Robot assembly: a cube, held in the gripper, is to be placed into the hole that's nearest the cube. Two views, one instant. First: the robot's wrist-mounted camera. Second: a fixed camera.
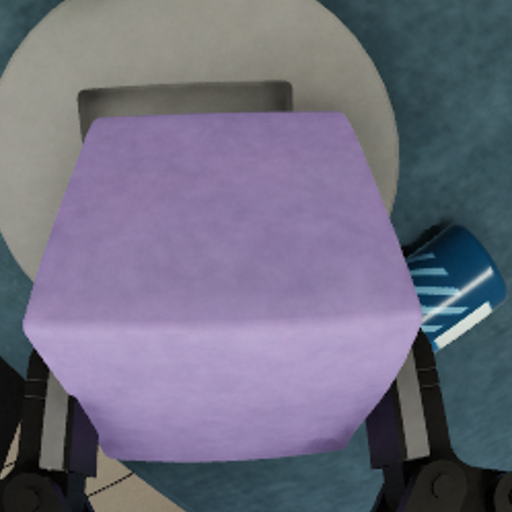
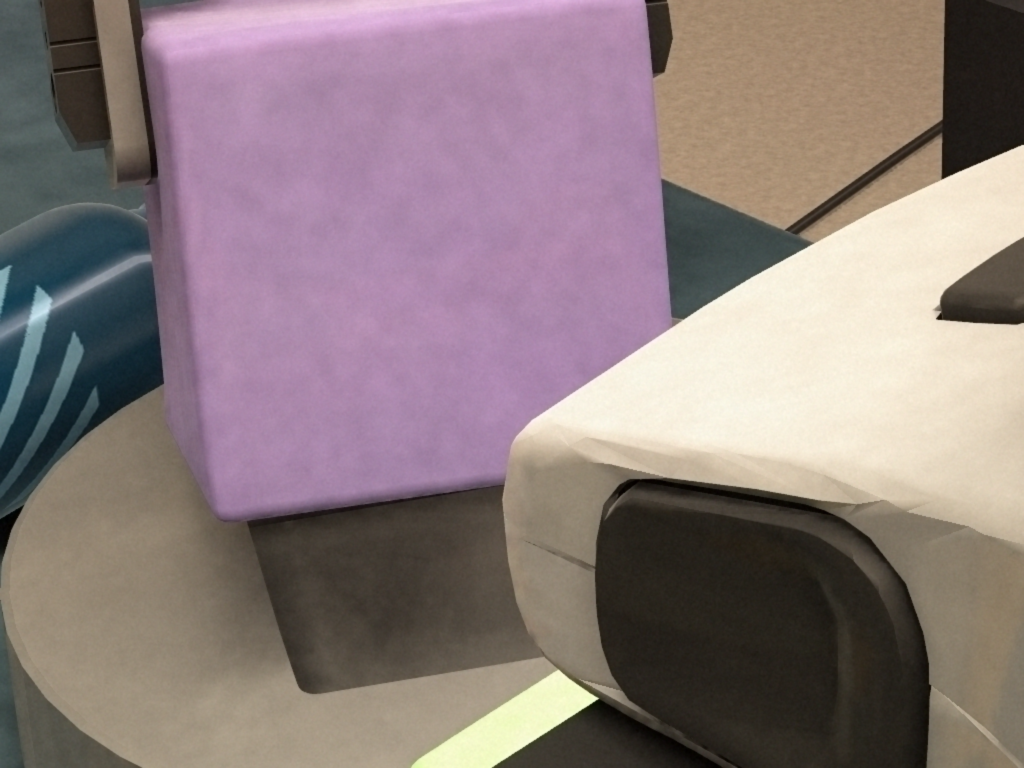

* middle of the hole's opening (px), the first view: [189, 186]
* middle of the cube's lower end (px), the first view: [221, 205]
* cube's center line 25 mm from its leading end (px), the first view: [223, 265]
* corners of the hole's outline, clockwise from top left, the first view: [76, 89], [293, 79], [288, 270], [101, 276]
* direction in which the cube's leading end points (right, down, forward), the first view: [-0.01, -0.64, 0.77]
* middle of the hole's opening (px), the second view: [484, 533]
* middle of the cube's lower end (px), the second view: [412, 446]
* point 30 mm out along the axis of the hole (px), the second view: [475, 369]
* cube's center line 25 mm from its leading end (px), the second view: [395, 289]
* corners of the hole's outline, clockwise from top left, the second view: [224, 455], [645, 389], [769, 618], [301, 698]
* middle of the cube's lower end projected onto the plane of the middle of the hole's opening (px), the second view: [418, 543]
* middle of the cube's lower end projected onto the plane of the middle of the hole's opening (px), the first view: [219, 185]

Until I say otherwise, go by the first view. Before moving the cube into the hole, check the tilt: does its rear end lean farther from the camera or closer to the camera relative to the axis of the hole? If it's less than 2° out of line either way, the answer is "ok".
farther

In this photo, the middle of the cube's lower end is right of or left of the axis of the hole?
right

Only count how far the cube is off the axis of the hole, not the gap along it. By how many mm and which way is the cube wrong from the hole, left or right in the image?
11 mm right

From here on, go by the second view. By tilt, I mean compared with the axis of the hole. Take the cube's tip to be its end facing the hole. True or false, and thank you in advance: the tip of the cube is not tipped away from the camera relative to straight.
True

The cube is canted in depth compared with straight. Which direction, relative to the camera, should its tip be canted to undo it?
Away from the camera
